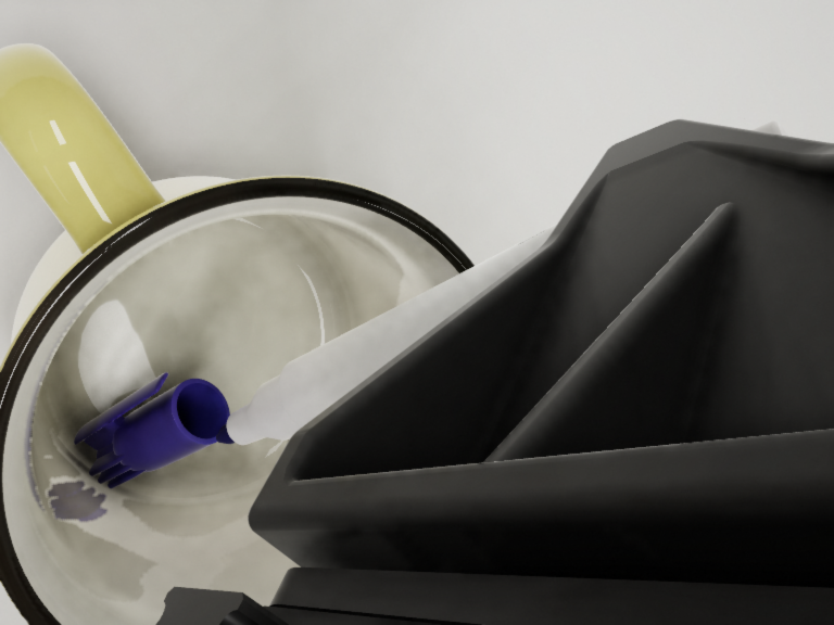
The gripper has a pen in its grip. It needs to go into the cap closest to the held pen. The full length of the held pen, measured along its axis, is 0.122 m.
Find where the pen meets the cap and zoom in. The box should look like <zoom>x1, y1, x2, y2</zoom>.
<zoom>50, 370, 300, 620</zoom>
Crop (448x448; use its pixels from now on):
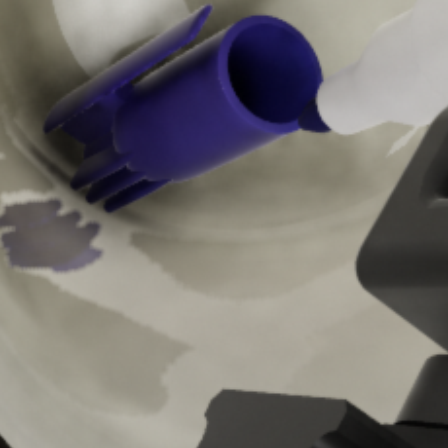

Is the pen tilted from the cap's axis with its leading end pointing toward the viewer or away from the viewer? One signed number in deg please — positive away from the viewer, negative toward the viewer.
-1

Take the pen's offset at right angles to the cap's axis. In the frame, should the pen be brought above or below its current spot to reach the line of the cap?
Above

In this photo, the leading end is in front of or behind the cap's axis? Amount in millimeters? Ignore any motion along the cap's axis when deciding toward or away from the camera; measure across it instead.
In front, 5 mm

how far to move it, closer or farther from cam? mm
farther, 5 mm
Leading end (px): (302, 123)
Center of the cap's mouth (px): (273, 72)
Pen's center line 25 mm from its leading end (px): (442, 56)
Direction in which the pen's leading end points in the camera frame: [-0.76, 0.38, 0.53]
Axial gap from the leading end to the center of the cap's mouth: 7 mm
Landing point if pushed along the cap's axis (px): (269, 140)
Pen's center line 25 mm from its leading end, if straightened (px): (440, 56)
